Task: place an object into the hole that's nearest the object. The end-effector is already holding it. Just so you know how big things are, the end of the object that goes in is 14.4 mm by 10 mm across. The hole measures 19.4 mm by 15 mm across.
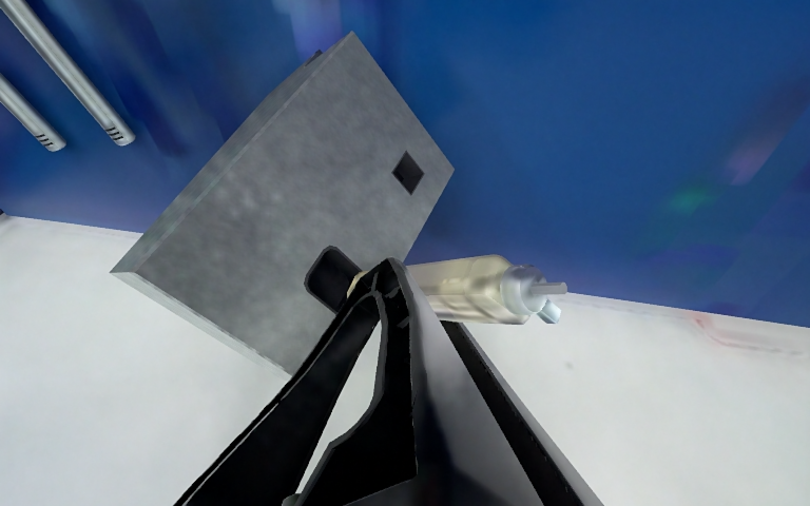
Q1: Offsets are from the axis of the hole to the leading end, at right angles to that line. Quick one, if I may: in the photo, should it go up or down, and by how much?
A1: Up, 3.3 mm
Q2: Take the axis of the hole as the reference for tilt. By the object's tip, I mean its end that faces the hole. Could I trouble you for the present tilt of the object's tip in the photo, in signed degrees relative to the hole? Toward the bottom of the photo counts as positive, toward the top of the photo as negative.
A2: +3°
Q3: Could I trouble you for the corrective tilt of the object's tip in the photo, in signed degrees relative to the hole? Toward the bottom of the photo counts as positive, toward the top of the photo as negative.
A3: -3°
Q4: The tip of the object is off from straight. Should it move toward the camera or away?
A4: toward
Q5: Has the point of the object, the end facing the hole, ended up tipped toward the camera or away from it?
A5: Away from it
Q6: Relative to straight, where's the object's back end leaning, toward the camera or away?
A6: It's leaning toward the camera.
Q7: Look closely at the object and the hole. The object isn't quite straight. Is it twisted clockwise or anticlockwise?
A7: anticlockwise
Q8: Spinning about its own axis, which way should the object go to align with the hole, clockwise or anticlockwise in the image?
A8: It should go clockwise.
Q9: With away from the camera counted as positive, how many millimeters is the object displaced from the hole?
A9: 5.9 mm
